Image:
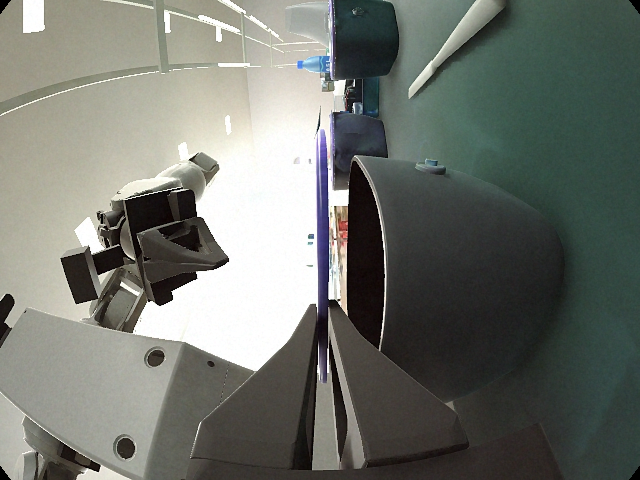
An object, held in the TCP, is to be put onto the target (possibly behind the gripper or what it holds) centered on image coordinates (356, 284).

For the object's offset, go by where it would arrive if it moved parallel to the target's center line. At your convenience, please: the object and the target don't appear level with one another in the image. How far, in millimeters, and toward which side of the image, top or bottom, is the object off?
Toward the top, 21.9 mm
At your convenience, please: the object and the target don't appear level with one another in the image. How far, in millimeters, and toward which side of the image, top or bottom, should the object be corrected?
Toward the bottom, 21.9 mm
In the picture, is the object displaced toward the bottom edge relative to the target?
No
